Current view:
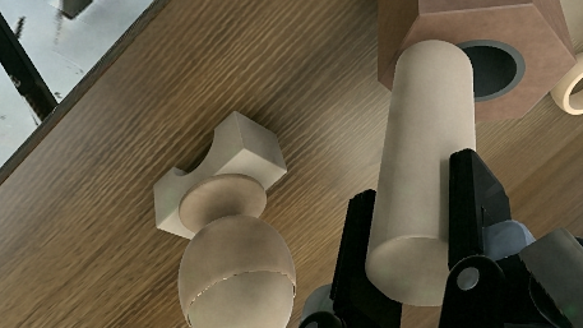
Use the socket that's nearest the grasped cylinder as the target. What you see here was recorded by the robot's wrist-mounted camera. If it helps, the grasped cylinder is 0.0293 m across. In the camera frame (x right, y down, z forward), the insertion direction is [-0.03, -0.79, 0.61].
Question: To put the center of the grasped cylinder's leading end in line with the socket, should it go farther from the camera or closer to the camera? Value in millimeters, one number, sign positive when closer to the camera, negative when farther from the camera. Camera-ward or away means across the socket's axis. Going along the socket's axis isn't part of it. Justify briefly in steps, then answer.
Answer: Leading end at [433, 71], socket at [476, 73]
Gap along the axis ≈ 4.1 mm
Pushed straight in, it lands at [433, 63]
Its miss has a component of 14.1 px closer to the camera
Scale that way ≈ 1.66 px/mm
Offset = 14.1 / 1.66 = 8.5 mm
So: -8.5

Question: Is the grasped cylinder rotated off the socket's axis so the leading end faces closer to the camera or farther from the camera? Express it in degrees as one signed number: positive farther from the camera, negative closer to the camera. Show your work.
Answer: If it were straight, the grasped cylinder would be seen about 50° from end-on
It's seen about 35° from end-on
Its back end leans 50 - 35 = 15° closer to the camera, so its leading end points farther from the camera
So: 15

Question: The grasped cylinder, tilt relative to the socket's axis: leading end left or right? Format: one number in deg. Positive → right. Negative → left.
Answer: 3

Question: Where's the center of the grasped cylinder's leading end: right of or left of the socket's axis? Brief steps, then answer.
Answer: Leading end at [433, 71], socket at [476, 73]
Gap along the axis ≈ 4.1 mm
Pushed straight in, it lands at [433, 63]
Its miss has a component of 42.1 px left
Scale that way ≈ 2.57 px/mm
Offset = 42.1 / 2.57 = 16.4 mm
So: left

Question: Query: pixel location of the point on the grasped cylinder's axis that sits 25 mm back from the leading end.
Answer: [431, 112]

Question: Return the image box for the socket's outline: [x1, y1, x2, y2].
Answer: [436, 45, 516, 97]

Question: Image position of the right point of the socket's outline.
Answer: [516, 68]

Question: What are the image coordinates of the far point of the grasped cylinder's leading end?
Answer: [437, 102]

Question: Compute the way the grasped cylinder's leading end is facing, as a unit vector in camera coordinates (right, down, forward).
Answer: [0.06, -0.60, 0.79]
